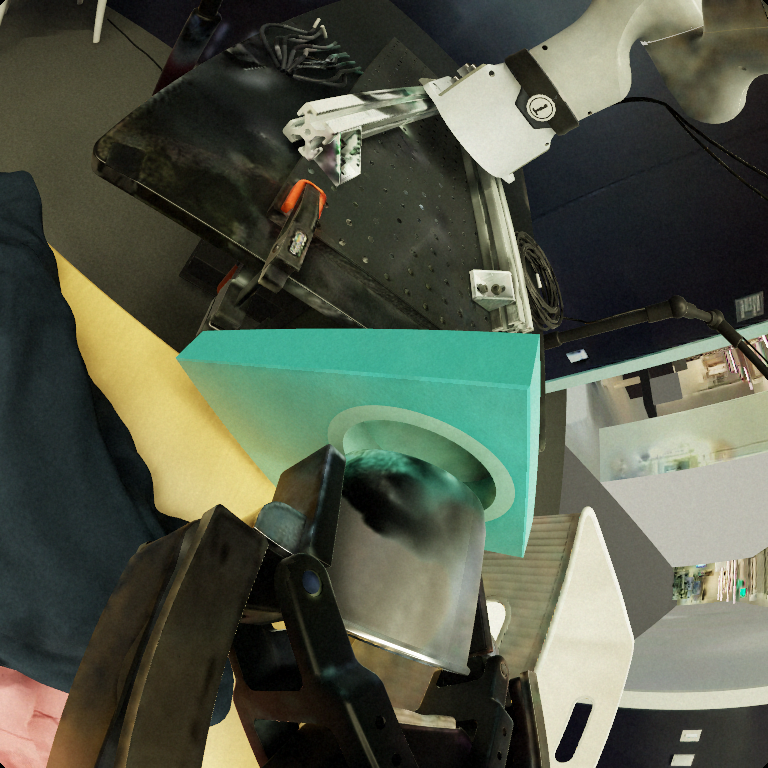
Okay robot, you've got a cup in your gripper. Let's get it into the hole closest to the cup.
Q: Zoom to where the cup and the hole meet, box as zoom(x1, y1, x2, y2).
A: zoom(180, 220, 620, 660)
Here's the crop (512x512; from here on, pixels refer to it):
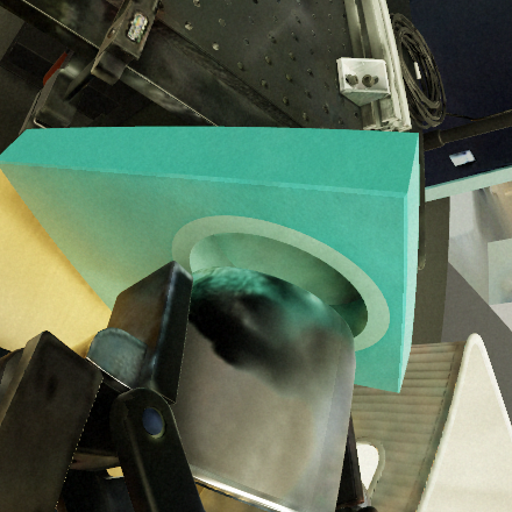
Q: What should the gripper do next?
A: Move the cup 0.7 mm to the left and 9.7 mm further from the camera. Then slide it straight in.
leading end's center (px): (267, 317)
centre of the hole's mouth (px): (274, 296)
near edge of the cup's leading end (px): (286, 277)
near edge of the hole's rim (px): (296, 247)
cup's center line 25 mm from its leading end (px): (237, 387)
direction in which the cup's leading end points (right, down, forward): [0.38, -0.69, 0.61]
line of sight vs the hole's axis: 62°
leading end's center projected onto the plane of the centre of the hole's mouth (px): (282, 285)
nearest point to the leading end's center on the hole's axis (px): (260, 327)
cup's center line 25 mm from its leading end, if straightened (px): (235, 386)
